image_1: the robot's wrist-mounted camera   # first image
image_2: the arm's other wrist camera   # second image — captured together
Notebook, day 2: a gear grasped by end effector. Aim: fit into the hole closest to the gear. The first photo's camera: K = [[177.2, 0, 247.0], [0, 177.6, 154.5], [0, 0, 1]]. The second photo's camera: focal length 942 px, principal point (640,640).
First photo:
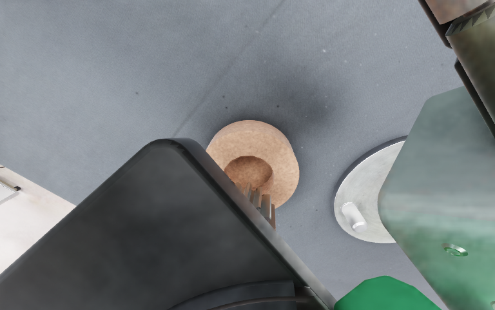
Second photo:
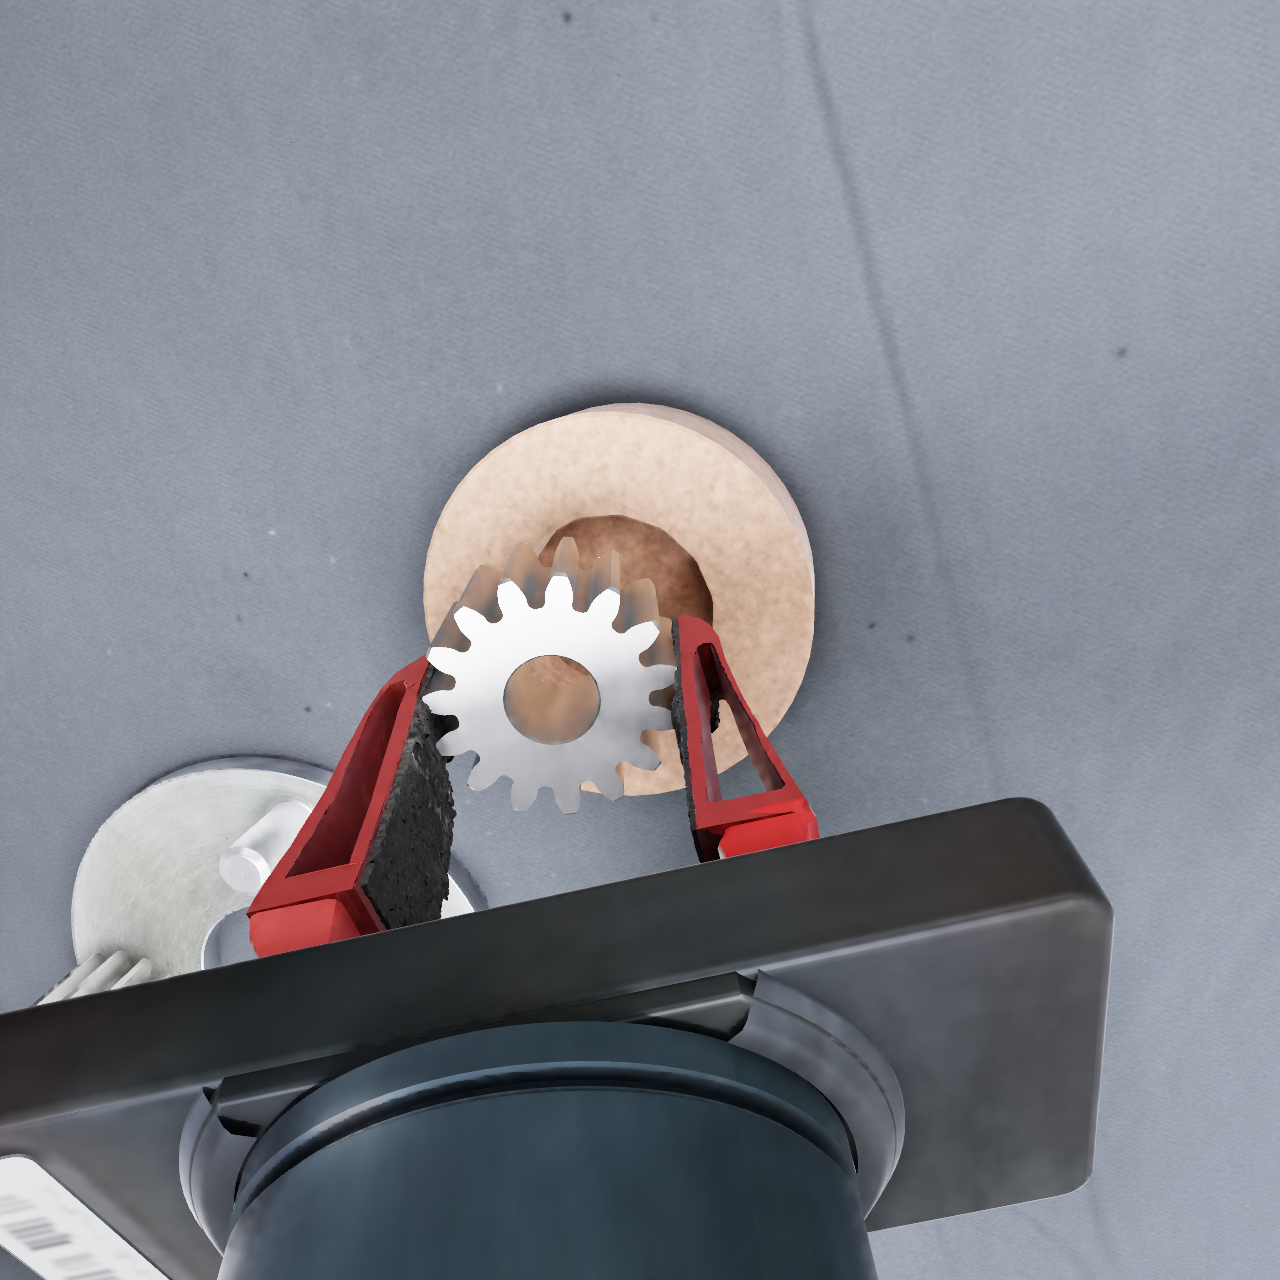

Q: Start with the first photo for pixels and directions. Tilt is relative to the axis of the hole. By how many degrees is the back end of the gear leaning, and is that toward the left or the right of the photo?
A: 5°, toward the left.
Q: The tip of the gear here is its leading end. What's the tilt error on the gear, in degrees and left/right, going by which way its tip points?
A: 5° right
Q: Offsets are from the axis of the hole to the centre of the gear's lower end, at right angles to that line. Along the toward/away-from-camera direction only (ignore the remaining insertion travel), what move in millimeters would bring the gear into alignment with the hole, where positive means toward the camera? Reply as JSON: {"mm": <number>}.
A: {"mm": 4.3}
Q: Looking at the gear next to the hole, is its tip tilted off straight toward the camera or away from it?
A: Its tip is tilted off away from the camera.
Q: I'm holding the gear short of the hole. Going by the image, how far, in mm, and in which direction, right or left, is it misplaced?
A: 0.6 mm, left
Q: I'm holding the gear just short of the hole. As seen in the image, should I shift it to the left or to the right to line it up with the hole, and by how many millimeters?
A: To the right, 0.6 mm
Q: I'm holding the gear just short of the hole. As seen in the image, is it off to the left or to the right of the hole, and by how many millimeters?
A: To the left, 0.6 mm
